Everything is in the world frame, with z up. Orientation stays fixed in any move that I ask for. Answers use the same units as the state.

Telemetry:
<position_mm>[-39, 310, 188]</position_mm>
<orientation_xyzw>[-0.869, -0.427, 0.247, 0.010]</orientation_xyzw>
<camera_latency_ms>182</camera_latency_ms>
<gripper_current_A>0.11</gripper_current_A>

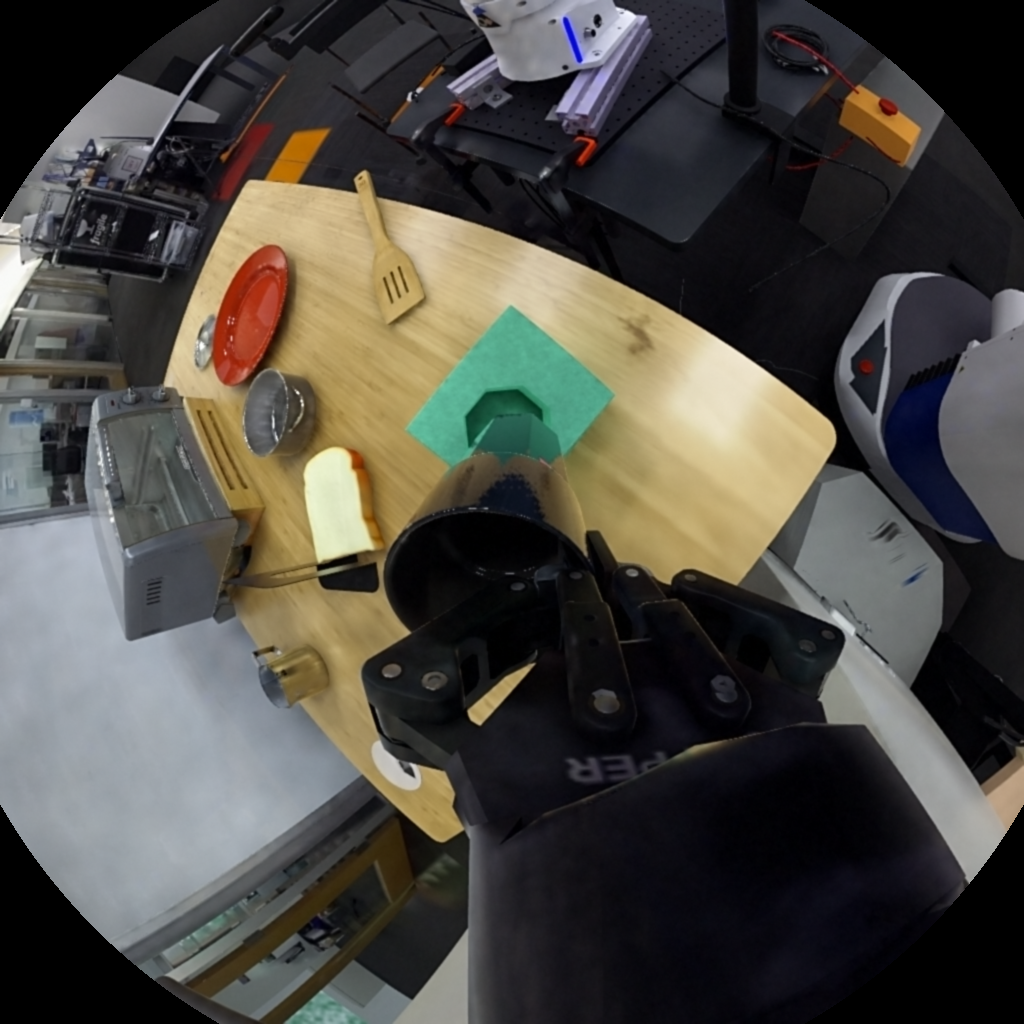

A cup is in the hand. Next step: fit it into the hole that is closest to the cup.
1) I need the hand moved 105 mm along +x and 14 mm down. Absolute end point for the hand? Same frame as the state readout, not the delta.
[66, 310, 174]
